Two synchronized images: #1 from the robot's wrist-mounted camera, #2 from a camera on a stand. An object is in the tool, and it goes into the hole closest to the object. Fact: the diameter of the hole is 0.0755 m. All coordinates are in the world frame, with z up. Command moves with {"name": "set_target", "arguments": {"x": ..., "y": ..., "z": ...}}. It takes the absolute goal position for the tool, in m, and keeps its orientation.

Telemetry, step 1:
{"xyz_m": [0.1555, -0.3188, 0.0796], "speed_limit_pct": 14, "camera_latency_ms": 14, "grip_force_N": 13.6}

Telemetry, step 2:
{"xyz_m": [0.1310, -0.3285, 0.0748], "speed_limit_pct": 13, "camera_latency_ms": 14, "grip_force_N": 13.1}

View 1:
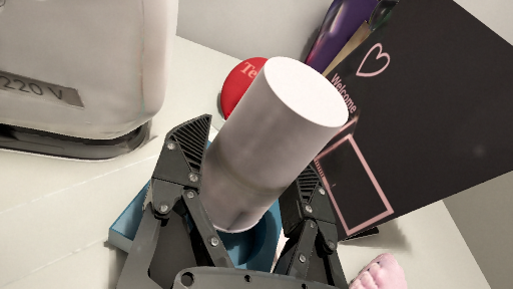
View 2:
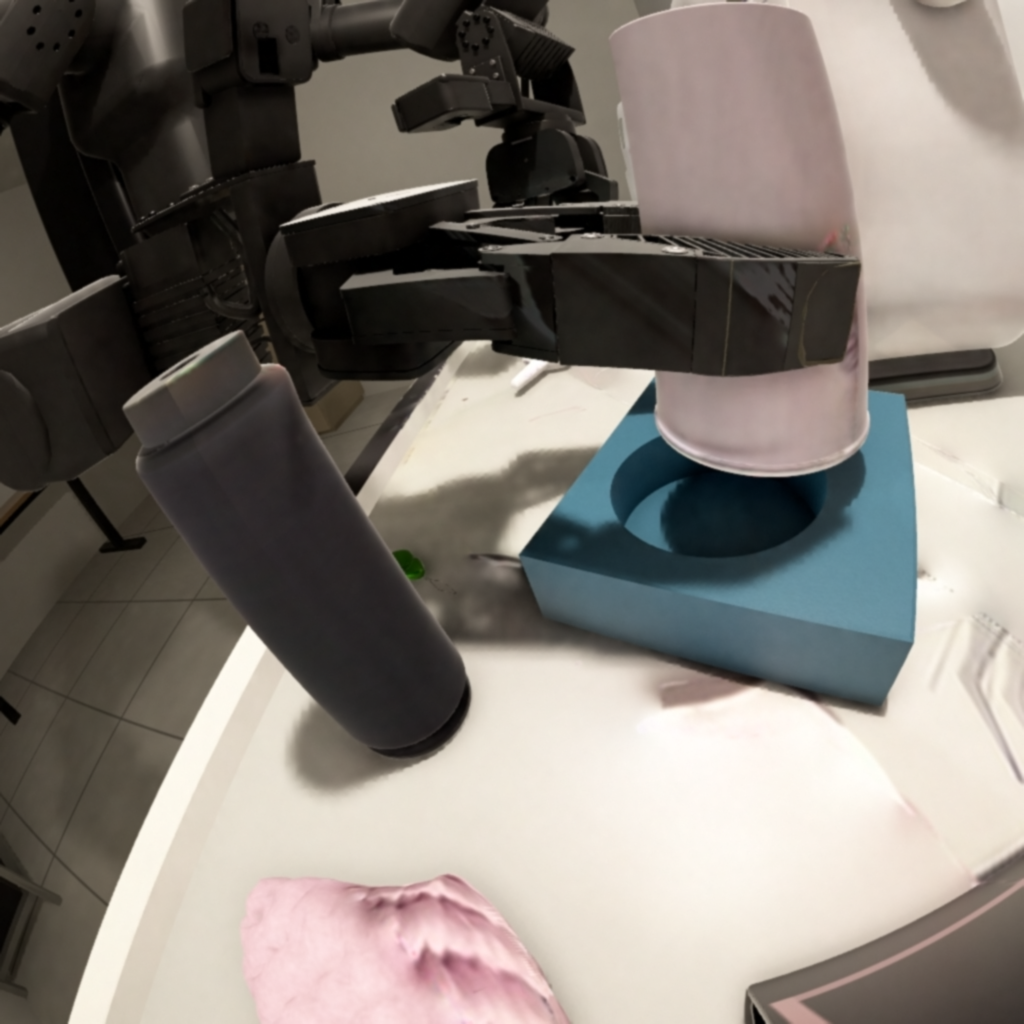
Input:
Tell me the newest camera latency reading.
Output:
14 ms

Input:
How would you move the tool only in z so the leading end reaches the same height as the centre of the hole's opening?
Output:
{"name": "set_target", "arguments": {"x": 0.1310, "y": -0.3285, "z": 0.0563}}

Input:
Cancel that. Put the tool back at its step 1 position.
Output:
{"name": "set_target", "arguments": {"x": 0.1555, "y": -0.3188, "z": 0.0796}}
